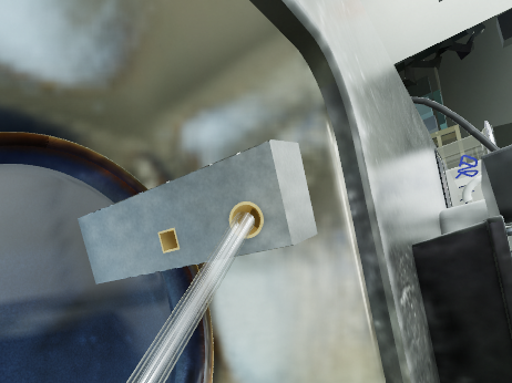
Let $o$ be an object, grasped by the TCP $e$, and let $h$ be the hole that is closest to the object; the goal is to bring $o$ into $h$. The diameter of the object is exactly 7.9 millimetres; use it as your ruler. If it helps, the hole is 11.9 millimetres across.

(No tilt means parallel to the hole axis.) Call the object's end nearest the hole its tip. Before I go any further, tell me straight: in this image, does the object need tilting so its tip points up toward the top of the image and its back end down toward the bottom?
No
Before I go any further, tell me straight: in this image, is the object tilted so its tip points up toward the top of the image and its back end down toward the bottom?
Yes
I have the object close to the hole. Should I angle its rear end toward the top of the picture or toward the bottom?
Top
